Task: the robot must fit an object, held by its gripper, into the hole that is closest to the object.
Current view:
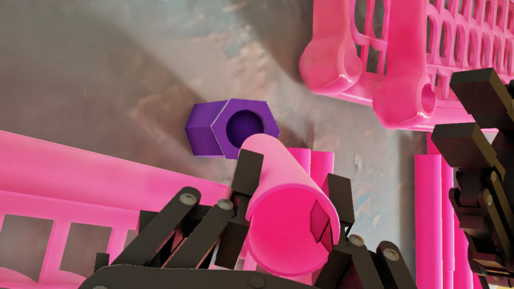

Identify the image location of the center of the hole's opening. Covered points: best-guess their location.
(246, 129)

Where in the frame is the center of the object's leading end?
(260, 153)

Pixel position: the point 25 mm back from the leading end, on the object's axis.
(262, 159)

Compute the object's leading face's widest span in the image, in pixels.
41

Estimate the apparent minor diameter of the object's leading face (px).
40

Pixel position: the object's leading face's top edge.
(260, 133)

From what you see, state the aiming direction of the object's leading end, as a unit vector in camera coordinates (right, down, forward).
[-0.04, -0.11, 0.99]

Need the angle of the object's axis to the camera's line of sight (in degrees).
8

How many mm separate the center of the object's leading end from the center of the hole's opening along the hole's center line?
Unclear from nearly end-on: about 2 to 37 mm. A side view would settle it.

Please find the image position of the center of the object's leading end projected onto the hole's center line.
(250, 130)

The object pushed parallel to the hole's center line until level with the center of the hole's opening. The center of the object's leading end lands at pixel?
(255, 151)

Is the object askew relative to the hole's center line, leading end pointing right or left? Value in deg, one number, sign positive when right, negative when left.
+4

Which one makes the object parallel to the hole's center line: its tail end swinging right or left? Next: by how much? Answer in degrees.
4° right

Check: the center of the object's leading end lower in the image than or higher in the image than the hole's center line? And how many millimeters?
12.8 mm lower

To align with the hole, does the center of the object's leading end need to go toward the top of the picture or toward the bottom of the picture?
up

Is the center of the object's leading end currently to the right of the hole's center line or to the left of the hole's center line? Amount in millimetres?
5.7 mm right

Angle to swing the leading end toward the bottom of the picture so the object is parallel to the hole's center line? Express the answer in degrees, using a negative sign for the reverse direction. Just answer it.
+4

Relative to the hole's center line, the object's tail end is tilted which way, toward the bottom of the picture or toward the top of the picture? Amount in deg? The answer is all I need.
4° down
